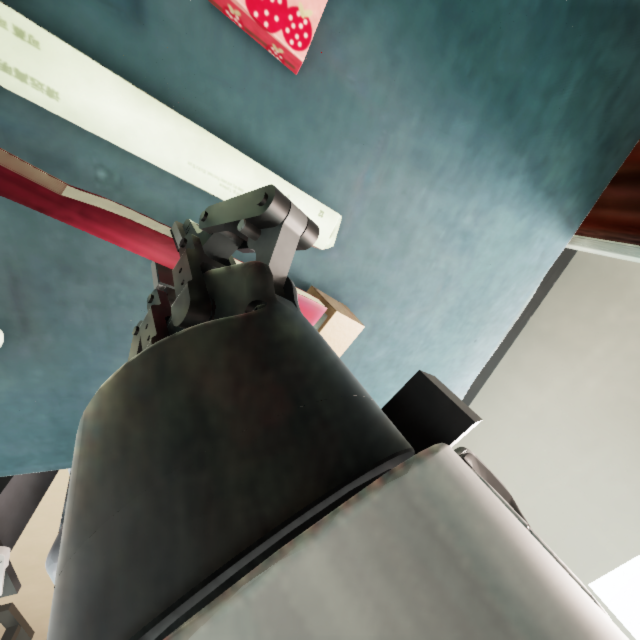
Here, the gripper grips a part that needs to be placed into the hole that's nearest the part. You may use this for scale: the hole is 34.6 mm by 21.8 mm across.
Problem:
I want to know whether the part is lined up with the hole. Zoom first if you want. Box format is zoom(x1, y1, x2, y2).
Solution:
zoom(290, 280, 390, 380)
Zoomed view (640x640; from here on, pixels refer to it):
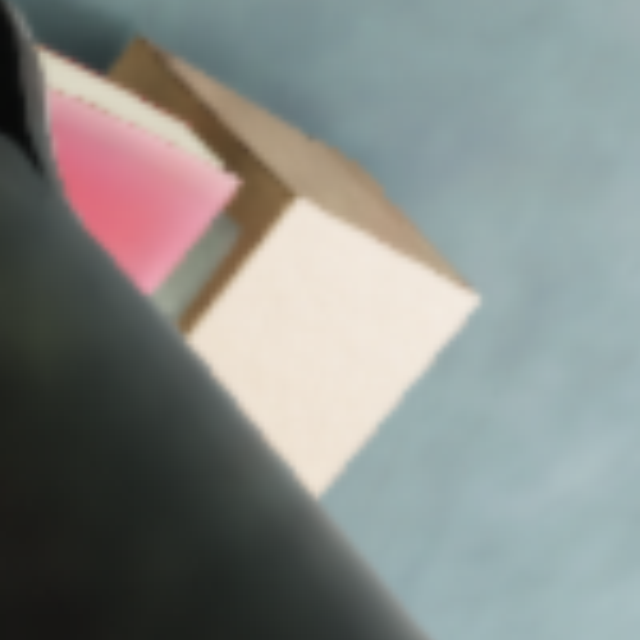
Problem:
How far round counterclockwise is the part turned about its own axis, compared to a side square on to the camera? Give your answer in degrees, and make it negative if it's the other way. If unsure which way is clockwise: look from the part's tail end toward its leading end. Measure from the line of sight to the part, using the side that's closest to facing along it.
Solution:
-18.7
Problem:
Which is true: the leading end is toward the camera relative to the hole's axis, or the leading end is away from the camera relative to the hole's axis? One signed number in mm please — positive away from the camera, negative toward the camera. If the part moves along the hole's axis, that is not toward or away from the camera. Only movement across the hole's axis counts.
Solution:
-8.1
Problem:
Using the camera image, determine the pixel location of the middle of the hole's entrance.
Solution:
(138, 282)
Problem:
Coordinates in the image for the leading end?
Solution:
(155, 224)
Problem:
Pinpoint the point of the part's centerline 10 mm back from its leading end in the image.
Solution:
(118, 206)
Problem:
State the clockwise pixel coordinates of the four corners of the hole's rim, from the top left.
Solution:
(167, 176), (226, 242), (109, 392), (58, 320)
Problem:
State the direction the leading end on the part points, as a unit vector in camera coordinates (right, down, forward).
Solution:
[0.60, 0.27, 0.75]
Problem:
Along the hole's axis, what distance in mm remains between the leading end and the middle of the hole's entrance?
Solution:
9.8 mm
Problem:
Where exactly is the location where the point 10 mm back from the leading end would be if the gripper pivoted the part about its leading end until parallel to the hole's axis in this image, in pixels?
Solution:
(116, 205)
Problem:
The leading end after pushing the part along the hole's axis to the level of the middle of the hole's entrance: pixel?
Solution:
(192, 241)
